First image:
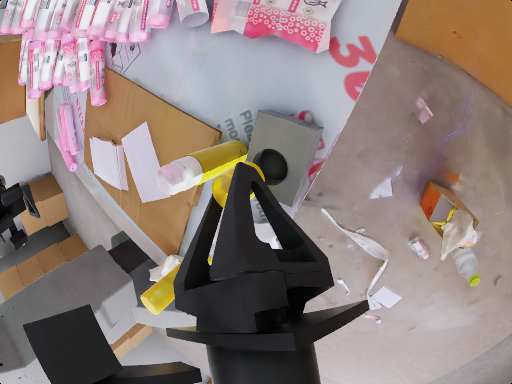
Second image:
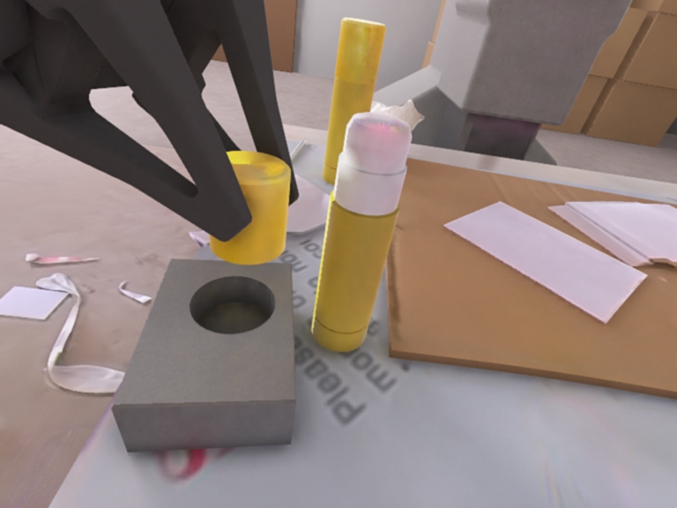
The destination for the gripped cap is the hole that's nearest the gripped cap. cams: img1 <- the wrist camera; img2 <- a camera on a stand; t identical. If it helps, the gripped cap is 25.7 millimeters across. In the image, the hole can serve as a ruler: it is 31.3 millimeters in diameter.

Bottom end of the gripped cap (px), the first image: [248, 178]
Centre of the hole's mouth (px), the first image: [269, 167]
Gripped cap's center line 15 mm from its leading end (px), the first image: [238, 185]
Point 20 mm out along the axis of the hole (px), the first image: [259, 174]
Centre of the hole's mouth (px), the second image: [233, 302]
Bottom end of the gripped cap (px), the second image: [248, 243]
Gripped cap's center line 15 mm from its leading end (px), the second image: [248, 205]
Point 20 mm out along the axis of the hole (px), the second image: [232, 260]
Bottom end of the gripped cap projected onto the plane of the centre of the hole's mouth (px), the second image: [248, 295]
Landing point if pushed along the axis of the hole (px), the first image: [263, 169]
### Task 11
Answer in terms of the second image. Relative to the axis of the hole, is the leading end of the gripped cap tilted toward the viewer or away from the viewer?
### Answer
Toward
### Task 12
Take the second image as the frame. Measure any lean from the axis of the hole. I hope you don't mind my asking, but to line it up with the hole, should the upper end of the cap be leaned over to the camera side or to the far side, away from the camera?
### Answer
Camera side
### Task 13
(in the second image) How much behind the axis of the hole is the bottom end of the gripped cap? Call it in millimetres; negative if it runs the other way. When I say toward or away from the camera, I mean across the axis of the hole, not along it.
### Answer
3.4
